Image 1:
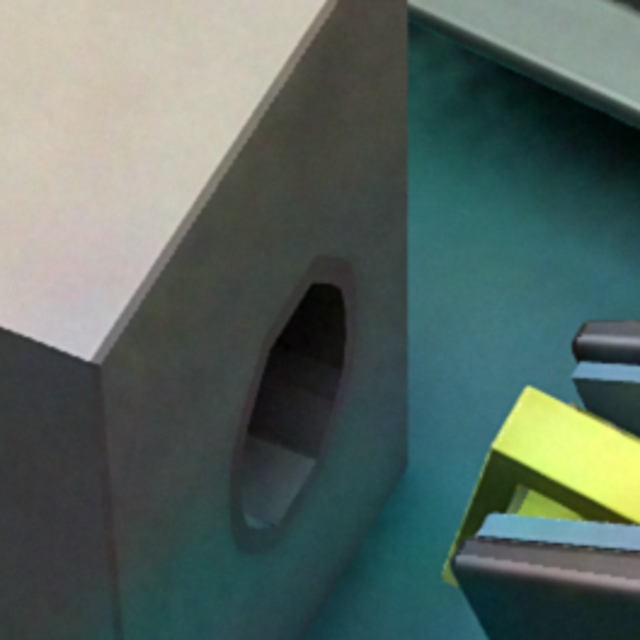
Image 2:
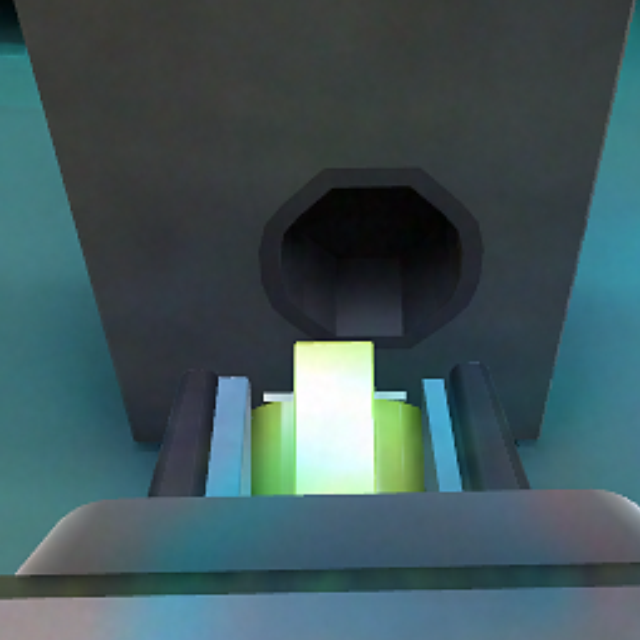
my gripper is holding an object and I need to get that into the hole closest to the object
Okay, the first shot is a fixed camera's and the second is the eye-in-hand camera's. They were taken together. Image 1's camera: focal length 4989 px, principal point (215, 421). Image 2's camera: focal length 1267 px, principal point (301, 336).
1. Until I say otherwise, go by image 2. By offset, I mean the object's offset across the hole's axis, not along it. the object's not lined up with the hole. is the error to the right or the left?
to the left

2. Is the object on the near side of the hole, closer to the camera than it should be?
Yes

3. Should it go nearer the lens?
No

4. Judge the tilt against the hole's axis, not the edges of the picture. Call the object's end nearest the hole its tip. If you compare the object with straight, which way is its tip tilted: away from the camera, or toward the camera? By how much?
Toward the camera, 12 degrees

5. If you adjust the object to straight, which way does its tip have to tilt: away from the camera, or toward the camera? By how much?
Away from the camera, 12 degrees

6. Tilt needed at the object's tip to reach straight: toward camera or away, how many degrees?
Away, 12°
